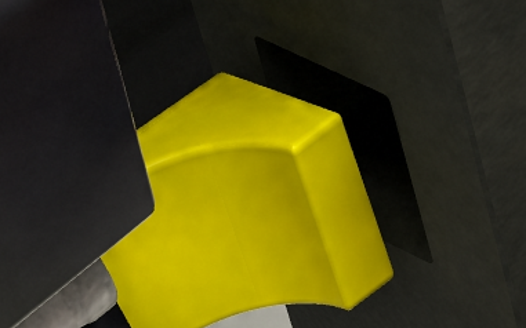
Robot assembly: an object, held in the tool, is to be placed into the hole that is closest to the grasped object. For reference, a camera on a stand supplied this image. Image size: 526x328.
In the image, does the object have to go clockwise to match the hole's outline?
Yes.
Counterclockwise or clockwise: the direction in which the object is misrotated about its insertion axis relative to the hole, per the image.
counterclockwise
